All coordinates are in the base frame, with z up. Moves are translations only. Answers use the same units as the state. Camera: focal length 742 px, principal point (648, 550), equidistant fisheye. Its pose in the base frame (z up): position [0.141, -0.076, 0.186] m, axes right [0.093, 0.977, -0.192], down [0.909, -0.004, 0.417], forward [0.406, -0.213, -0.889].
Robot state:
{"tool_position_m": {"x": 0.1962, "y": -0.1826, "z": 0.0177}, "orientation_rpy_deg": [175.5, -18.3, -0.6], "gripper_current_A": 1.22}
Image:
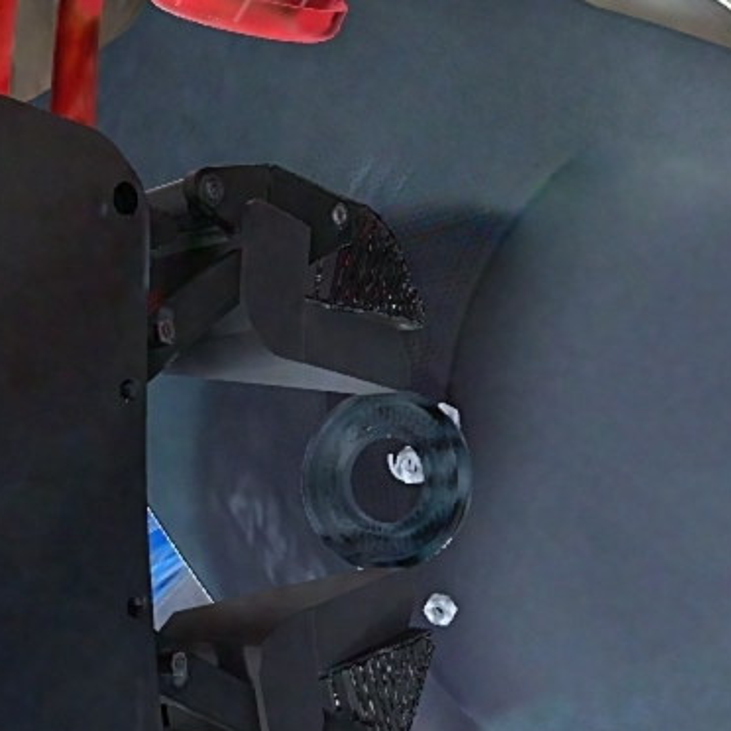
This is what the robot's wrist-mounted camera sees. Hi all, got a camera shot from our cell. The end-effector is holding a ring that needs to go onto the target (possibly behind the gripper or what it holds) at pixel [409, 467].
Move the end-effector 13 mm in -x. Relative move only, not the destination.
{"x": -0.0130, "y": 0.0000, "z": 0.0000}
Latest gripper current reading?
1.22 A
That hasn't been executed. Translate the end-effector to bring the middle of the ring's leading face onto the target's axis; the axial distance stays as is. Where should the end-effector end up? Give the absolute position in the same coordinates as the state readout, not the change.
{"x": 0.1963, "y": -0.1823, "z": 0.0177}
